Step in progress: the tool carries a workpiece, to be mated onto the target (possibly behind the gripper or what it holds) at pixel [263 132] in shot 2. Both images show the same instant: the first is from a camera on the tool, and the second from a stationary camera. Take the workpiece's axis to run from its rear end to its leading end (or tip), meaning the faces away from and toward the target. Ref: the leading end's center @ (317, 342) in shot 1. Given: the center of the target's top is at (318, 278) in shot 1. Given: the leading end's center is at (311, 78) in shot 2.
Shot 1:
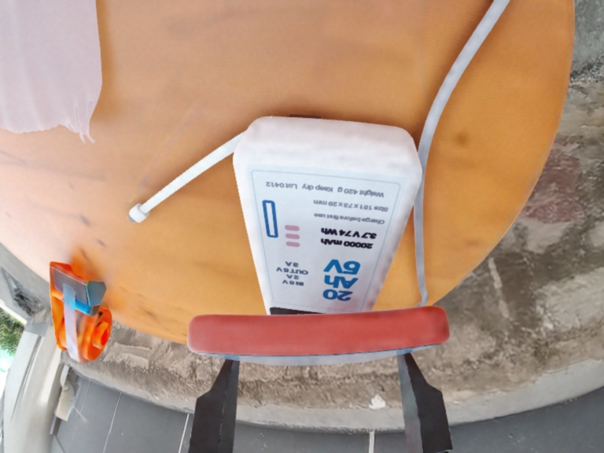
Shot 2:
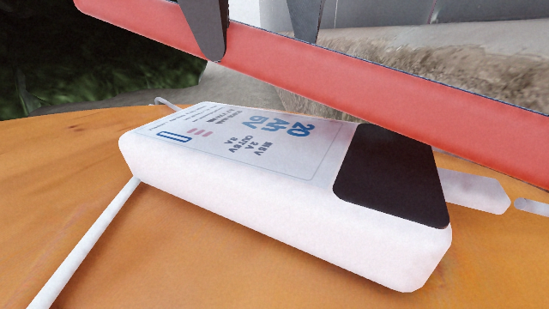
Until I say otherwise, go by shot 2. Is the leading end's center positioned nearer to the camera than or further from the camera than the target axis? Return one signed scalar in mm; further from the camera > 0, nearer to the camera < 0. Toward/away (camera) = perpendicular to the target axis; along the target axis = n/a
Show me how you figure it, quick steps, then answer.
Shot 2: leading end at (311, 78), target at (263, 132)
Shot 1: leading end at (317, 342), target at (318, 278)
Let g be the gap along the axis, d the offset away from shot 2's camera, and s the offset to the right in shot 2
s ≈ 21.3 mm
In shot 2 it looks 20.3 mm out along the axis: 0.9 g + 0.43 d - 0.05 s = 20.3
In shot 1 it looks 4.2 mm across the axis (right is positive): 0.89 d + 0.45 s = 4.2
Solving: g = 26.6 mm, d = -6.1 mm
Answer: -6.1
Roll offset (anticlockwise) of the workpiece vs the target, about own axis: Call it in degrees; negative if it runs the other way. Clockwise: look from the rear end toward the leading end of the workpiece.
+1
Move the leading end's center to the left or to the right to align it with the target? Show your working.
Leading end at (311, 78), target at (263, 132)
Gap along the axis ≈ 26.5 mm
Pushed straight on, it lands at (307, 137)
Its miss has a component of 43.9 px to the right
Scale that way ≈ 2.06 px/mm
Offset = 43.9 / 2.06 = 21.3 mm
Answer: Left
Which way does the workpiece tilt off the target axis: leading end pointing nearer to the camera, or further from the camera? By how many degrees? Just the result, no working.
Nearer, 2°
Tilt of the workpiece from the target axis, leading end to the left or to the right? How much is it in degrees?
Left, 17°
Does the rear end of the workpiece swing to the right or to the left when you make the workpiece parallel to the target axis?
Left
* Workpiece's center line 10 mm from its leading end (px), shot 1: (318, 360)
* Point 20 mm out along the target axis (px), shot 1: (313, 313)
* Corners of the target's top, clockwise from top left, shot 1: (233, 154), (421, 171), (359, 335), (270, 324)
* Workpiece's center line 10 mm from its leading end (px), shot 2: (320, 51)
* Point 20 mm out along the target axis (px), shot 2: (261, 92)
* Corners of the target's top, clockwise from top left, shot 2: (115, 134), (204, 99), (428, 130), (458, 239)
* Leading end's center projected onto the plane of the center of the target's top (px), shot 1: (323, 299)
